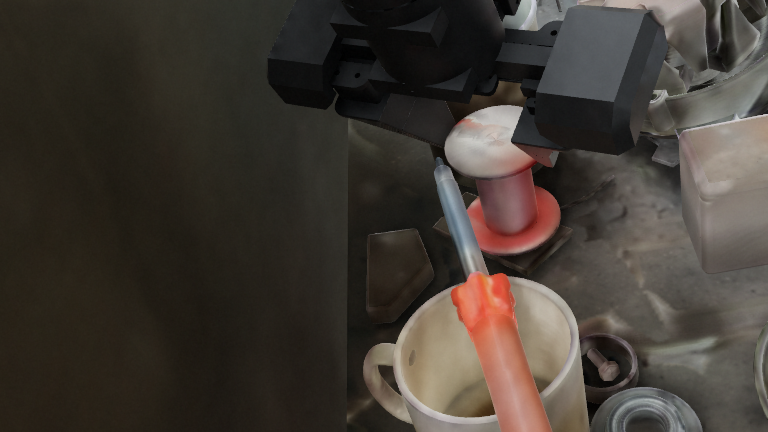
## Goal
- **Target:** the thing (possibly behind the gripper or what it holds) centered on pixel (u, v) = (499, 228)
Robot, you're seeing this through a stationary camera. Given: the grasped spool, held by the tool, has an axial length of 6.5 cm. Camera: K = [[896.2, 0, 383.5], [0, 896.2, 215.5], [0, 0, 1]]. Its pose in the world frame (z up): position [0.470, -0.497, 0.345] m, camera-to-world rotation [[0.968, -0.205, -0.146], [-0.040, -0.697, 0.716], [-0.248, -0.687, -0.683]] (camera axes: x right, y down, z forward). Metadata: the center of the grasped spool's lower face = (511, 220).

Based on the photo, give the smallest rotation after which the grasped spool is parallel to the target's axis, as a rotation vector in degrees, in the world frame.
[-2, 0, 0]

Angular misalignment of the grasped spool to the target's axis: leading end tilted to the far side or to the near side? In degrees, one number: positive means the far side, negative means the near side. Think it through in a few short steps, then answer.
Leading end at (511, 220)
50 mm back along its center line: (499, 160)
If it were straight, that would be at (498, 157)
The difference has a component of 2.5 px to the near side
At about 1.21 px/mm, that's 2.5 / 1.21 = 2.1 mm
Its back end leans asin(2.1 / 50) = 2° that way, so its leading end points to the far side
=> 2

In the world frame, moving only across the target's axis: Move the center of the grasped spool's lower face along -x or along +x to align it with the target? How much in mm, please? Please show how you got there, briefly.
Move right ≈ -7.9 mm, along [1.00, 0.02, 0.00]
Move to the far side ≈ 0.8 mm, along [-0.02, 1.00, 0.00]
x: -7.9 × 1.0 + 0.8 × -0.02 = -7.9 mm
=> 7.9 mm -x

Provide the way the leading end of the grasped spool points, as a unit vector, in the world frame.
[0.00, 0.04, -1.00]

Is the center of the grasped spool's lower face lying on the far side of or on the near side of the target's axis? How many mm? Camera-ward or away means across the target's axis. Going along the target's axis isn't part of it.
0.8 mm to the near side

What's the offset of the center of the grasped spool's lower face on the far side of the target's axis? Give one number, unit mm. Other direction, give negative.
-0.8

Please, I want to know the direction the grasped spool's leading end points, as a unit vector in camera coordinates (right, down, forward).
[0.24, 0.66, 0.71]

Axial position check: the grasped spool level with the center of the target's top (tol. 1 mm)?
no

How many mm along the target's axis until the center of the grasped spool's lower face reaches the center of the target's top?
5.4 mm

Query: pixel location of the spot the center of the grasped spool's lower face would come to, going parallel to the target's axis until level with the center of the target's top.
(513, 226)

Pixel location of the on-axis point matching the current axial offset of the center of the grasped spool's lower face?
(498, 222)
